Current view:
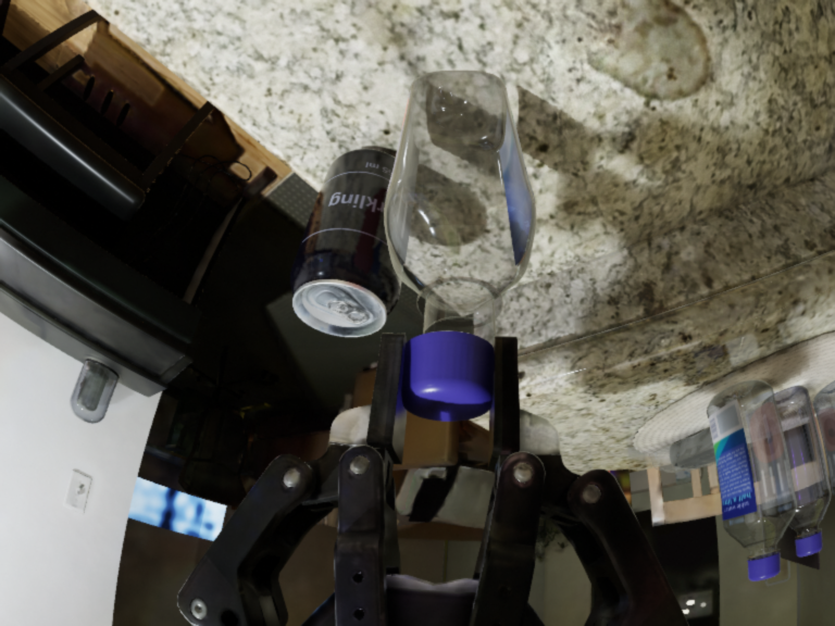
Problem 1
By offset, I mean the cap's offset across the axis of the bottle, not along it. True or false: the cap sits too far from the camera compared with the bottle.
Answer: False
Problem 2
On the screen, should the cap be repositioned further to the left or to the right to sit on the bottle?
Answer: It should be repositioned further to the right.
